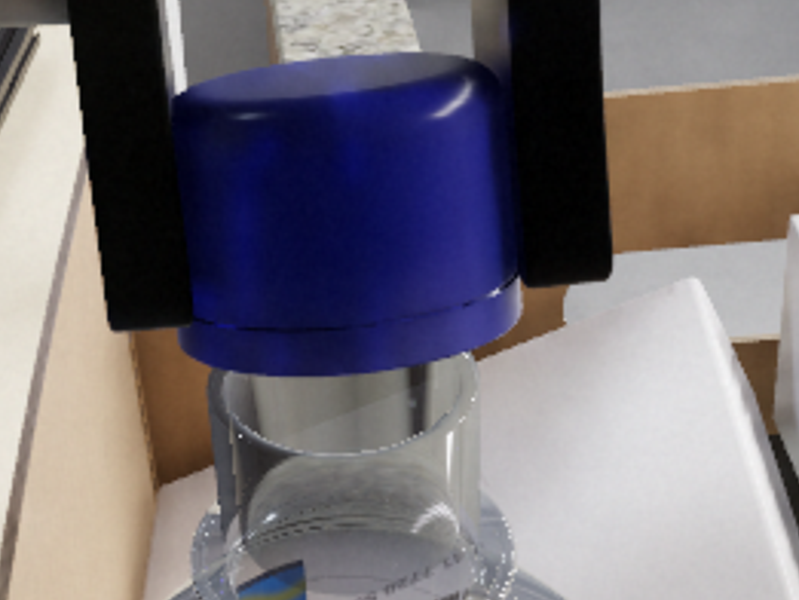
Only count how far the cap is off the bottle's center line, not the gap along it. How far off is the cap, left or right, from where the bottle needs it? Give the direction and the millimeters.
1 mm right

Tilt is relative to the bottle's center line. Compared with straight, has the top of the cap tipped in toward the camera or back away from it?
It has tipped 18 degrees back away from the camera.

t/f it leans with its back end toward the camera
false

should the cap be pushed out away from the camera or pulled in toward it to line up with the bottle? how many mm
pushed out away from the camera, 2 mm

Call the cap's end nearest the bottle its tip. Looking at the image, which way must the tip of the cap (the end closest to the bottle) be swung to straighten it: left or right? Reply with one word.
left
